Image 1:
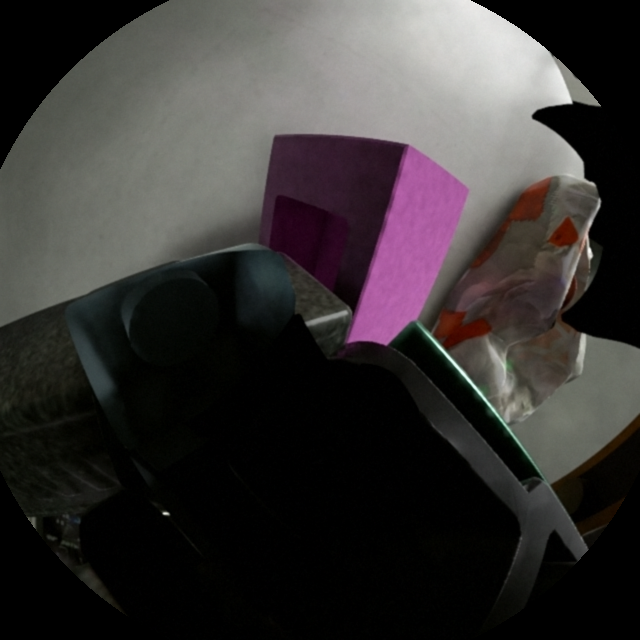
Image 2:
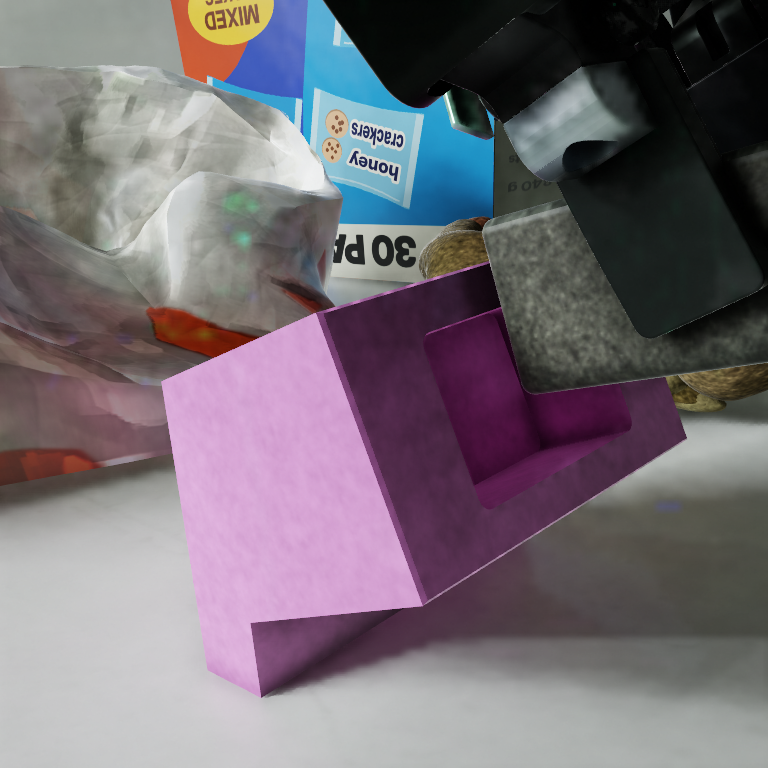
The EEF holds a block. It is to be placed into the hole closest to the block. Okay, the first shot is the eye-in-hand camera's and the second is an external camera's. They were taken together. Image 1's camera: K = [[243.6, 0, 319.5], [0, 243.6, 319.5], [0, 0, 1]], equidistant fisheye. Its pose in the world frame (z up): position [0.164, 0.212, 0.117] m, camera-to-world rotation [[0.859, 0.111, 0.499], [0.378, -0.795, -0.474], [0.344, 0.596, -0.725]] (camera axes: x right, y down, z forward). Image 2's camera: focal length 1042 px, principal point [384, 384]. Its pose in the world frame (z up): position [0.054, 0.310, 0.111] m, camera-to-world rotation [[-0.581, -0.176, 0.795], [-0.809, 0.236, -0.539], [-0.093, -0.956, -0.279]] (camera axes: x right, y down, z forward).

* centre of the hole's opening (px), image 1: [293, 284]
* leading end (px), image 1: [303, 350]
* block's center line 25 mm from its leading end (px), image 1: [220, 378]
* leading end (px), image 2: [568, 284]
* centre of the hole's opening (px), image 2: [536, 385]
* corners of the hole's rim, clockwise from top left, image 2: [419, 335], [581, 278], [634, 427], [483, 513]
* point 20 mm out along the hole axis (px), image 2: [624, 360]
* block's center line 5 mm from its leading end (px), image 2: [590, 279]
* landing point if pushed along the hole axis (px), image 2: [545, 292]
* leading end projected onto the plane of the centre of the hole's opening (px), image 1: [318, 344]
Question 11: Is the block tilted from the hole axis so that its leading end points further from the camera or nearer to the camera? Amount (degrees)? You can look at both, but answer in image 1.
8° nearer
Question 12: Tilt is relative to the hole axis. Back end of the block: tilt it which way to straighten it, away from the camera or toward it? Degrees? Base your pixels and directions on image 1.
Toward the camera, 8°
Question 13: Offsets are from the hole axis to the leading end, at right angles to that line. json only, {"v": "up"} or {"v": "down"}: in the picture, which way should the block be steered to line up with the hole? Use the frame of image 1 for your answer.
{"v": "up"}
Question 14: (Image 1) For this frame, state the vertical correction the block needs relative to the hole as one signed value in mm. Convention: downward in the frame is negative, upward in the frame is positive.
+20 mm
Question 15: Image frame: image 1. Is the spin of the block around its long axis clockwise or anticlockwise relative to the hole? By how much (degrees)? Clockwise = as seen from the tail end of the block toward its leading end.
1° anticlockwise
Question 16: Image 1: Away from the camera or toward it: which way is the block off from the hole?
toward
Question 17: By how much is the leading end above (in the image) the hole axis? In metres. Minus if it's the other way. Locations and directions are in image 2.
0.016
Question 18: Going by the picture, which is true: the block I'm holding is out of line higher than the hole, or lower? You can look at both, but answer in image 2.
higher
